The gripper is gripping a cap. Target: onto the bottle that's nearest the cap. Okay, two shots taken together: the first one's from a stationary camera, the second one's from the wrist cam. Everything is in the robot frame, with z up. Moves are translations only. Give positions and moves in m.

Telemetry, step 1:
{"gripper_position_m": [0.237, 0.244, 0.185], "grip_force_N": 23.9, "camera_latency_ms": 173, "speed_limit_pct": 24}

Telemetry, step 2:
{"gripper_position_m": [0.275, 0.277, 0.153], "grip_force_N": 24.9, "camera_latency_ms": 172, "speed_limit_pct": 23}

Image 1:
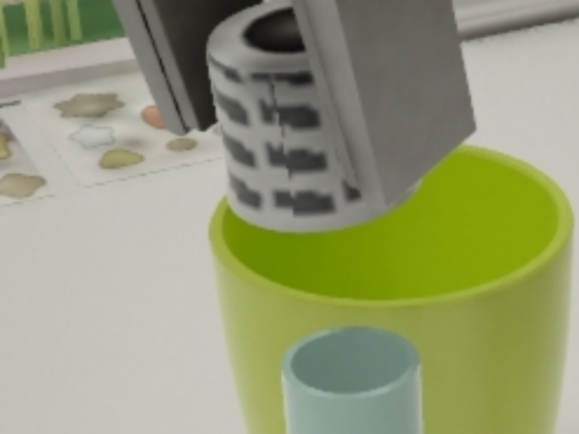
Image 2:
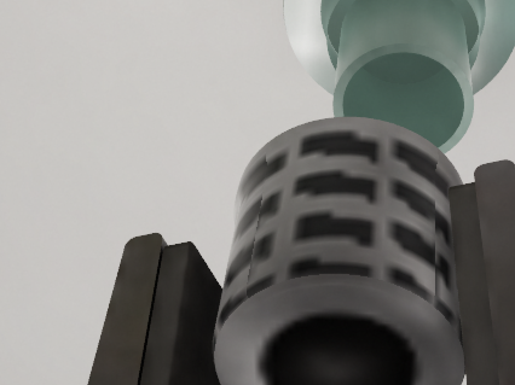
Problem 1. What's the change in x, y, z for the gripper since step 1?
[0.038, 0.033, -0.032]

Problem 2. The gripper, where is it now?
[0.275, 0.277, 0.153]

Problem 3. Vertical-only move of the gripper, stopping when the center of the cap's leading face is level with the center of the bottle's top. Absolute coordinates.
[0.275, 0.277, 0.127]

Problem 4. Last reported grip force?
24.9 N
